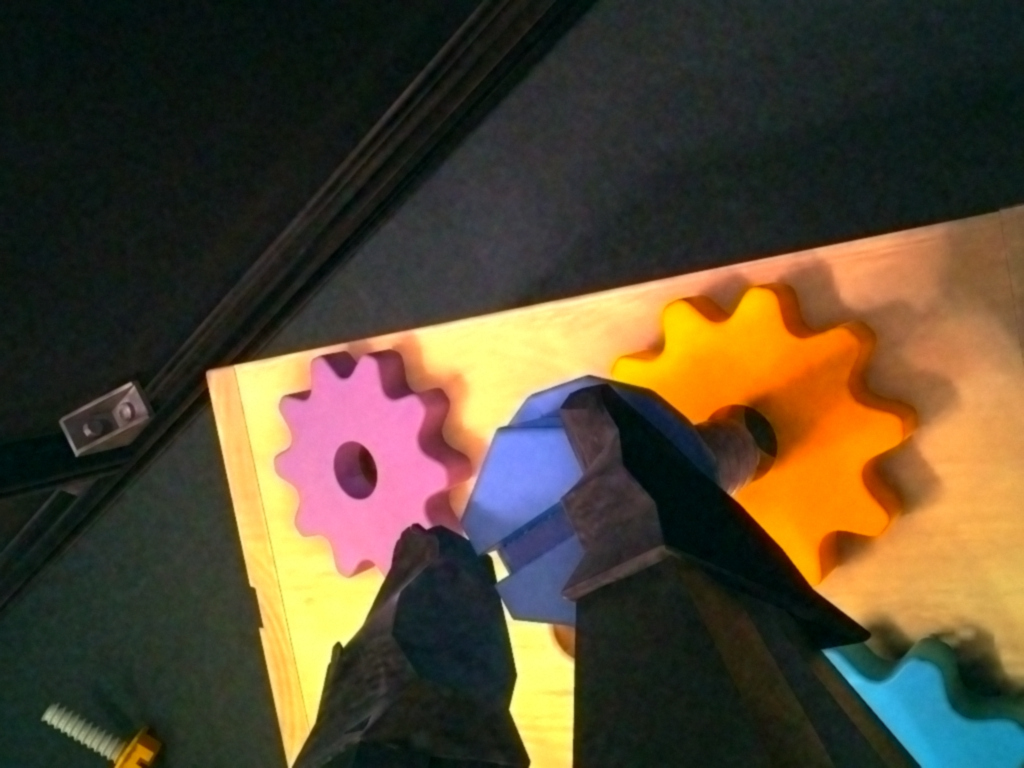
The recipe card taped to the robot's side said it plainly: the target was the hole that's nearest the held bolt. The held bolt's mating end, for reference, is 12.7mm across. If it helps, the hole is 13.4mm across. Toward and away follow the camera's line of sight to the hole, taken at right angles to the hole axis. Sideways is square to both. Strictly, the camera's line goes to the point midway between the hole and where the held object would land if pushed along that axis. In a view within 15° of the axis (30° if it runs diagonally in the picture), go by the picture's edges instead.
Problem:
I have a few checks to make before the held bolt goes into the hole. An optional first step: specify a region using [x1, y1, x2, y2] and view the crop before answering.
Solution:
[670, 360, 820, 510]
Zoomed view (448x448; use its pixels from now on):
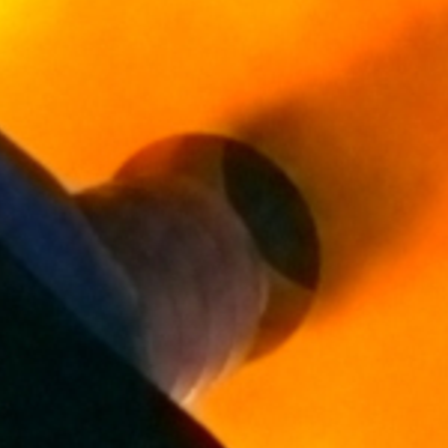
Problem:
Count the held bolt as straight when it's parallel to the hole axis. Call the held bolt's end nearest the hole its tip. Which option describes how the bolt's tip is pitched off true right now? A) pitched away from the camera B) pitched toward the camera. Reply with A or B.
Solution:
A
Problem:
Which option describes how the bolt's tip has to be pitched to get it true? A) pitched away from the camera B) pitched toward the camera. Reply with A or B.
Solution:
B
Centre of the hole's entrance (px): [204, 249]
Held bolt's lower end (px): [177, 266]
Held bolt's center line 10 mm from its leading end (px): [110, 293]
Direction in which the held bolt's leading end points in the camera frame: [0.54, -0.09, 0.84]
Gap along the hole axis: 3.6 mm
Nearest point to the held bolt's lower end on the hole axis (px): [179, 262]
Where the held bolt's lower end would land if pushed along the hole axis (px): [202, 253]
